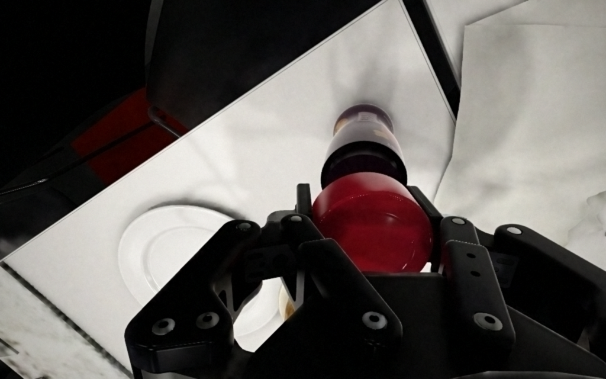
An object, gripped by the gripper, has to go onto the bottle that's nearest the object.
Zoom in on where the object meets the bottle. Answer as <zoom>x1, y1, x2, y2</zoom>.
<zoom>290, 100, 490, 300</zoom>
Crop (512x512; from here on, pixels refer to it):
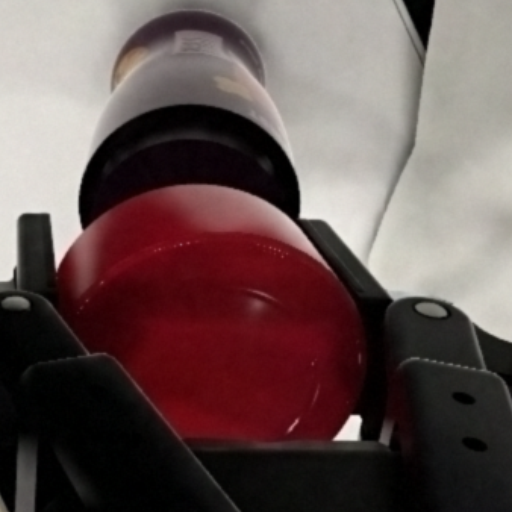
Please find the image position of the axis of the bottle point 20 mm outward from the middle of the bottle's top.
[186, 278]
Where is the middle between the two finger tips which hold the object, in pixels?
[165, 254]
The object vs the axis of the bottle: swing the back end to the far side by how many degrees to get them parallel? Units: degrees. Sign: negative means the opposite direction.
3
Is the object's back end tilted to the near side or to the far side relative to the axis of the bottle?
near side
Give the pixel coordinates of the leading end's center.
[185, 312]
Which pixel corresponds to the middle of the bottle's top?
[186, 231]
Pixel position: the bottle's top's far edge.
[186, 316]
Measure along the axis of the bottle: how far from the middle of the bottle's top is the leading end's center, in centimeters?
3.21 cm
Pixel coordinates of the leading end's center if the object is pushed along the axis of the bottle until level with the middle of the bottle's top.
[185, 232]
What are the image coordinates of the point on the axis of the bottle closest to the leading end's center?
[186, 312]
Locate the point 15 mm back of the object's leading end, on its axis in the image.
[201, 357]
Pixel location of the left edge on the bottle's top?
[87, 231]
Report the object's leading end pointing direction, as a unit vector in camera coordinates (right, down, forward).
[-0.01, -0.40, 0.92]
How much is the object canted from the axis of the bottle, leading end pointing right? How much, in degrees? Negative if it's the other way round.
-10
